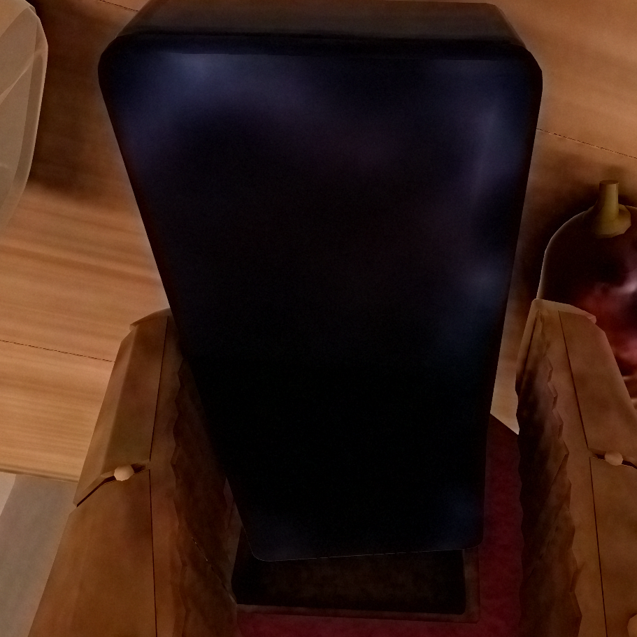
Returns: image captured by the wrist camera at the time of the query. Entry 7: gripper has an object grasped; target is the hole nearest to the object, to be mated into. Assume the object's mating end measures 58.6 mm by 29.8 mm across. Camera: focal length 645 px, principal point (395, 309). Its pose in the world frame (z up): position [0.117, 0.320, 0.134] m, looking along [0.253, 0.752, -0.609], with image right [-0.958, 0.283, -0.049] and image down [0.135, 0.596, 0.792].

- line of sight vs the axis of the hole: 18°

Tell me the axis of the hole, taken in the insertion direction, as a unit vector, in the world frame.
[0.30, 0.96, 0.00]
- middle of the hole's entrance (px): (351, 543)

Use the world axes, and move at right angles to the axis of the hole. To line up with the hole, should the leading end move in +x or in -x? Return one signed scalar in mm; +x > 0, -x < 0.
4.1
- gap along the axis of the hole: 9.5 mm

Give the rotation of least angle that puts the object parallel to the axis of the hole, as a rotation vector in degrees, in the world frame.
[-12, 4, -2]

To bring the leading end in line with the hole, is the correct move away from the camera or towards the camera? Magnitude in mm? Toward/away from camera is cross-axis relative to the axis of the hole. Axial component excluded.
towards, 6.0 mm

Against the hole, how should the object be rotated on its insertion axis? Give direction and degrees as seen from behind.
Clockwise 6°

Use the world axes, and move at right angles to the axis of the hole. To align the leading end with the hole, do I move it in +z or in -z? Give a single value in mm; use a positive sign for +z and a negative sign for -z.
6.9

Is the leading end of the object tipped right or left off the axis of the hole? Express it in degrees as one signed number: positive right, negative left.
0
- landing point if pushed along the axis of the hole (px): (368, 520)
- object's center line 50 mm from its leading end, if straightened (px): (363, 420)

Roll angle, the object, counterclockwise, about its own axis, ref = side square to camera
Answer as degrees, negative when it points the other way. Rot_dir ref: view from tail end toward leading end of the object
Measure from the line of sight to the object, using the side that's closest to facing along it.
-2

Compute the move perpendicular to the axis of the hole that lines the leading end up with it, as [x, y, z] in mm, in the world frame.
[4.1, -1.3, 6.9]

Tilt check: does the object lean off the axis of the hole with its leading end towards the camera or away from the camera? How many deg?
towards, 13°
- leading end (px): (368, 507)

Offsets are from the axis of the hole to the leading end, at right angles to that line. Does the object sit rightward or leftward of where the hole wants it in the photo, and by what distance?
Rightward, 5.4 mm

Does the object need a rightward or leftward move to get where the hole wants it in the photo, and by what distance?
Leftward, 5.4 mm
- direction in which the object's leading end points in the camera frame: [0.02, 0.77, 0.63]
